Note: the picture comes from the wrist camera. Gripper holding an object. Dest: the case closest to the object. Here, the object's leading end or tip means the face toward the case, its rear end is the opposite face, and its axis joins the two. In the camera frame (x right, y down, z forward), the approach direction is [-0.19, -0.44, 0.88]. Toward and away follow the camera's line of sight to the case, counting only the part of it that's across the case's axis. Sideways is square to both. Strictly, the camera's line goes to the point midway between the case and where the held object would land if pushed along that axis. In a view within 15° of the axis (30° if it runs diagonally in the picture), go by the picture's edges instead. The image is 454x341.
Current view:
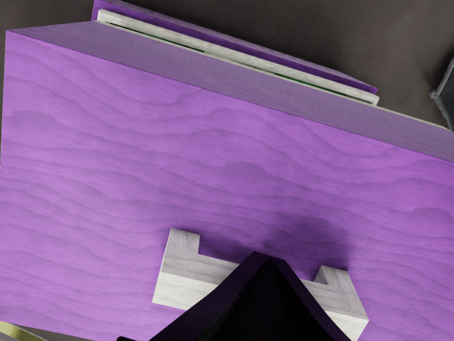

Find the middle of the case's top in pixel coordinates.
[230, 142]
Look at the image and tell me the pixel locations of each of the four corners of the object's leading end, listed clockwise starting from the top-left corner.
[86, 16], [452, 129], [361, 287], [61, 214]
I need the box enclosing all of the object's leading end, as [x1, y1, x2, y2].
[61, 16, 452, 287]
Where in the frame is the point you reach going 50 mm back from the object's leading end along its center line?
[252, 224]
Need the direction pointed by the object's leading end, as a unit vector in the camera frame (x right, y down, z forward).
[0.00, -0.41, 0.91]
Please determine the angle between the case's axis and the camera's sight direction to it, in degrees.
25°
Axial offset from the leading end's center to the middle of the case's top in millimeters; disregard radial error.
29.6 mm
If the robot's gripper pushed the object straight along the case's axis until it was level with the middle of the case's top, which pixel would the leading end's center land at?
[234, 152]
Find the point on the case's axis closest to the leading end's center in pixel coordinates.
[241, 163]
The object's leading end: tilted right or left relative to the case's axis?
Right
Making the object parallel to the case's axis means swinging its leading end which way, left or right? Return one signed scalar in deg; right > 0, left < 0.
-9
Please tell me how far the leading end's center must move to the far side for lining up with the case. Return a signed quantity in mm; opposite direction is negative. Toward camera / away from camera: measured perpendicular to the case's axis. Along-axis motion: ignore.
-7.3
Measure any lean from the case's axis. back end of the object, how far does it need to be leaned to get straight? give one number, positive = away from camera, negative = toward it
+7°
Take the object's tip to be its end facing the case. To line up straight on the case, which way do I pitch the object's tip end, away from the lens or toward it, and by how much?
Toward the lens, 7°
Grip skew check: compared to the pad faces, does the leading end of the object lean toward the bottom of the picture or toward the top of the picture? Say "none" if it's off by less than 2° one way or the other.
none
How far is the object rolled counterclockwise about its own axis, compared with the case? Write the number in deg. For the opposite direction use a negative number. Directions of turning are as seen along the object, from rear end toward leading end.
1
